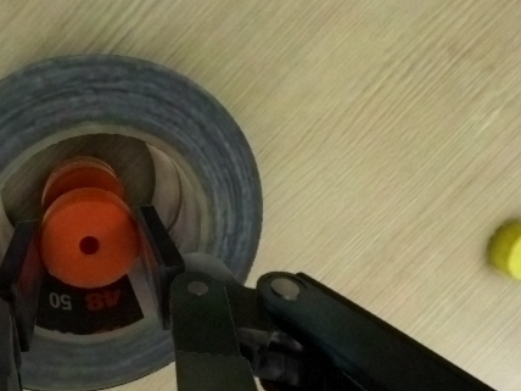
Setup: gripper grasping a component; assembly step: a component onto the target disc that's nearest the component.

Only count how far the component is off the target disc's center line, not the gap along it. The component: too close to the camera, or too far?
Too far
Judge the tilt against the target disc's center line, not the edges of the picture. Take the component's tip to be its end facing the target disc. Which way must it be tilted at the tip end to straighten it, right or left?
left
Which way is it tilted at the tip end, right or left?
right
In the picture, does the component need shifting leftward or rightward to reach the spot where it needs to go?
It needs shifting rightward.
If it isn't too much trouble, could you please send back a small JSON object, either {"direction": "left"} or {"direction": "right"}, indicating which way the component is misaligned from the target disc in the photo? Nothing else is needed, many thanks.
{"direction": "left"}
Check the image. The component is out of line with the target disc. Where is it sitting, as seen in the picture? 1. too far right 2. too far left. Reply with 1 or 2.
2
